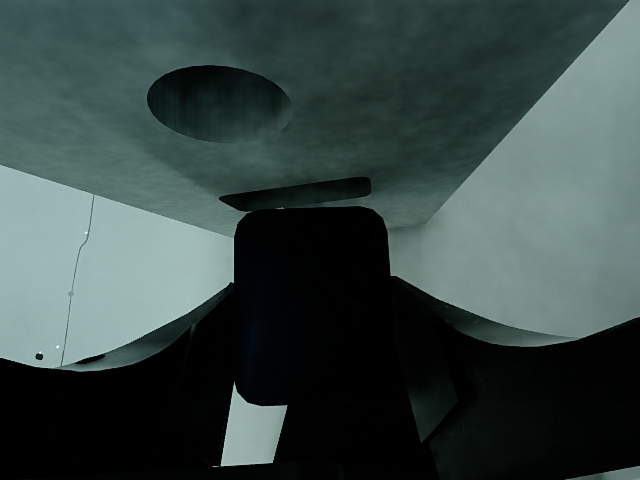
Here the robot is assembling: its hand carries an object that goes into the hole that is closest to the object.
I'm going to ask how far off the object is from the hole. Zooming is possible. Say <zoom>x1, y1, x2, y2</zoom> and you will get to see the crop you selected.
<zoom>120, 80, 470, 430</zoom>
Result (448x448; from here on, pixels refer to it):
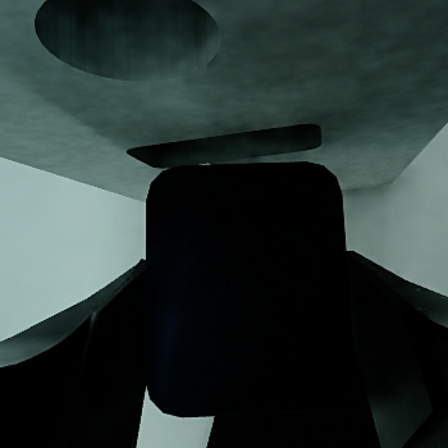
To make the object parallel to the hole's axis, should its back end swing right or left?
right
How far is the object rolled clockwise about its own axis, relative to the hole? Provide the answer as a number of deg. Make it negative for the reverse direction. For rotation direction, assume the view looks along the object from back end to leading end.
+10
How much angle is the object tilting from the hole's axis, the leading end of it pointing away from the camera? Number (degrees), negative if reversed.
+1
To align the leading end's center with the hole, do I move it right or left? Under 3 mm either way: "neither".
left
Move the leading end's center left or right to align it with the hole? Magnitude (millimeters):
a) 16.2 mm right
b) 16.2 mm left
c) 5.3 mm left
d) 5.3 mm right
c
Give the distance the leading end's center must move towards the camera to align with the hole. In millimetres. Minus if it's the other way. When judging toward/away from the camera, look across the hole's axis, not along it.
+2.3
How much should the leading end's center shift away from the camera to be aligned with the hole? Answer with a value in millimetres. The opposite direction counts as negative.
-2.3
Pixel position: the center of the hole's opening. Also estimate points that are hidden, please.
x=227, y=149
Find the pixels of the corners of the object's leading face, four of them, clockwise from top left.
x=162, y=162, x=323, y=158, x=311, y=176, x=176, y=180
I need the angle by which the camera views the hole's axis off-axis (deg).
74
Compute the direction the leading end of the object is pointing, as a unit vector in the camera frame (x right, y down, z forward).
[-0.04, -0.99, 0.16]
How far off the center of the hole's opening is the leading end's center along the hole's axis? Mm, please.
7.6 mm
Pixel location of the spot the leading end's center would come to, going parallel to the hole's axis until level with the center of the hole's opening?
x=242, y=149
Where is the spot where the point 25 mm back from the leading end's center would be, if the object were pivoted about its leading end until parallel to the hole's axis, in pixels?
x=249, y=238
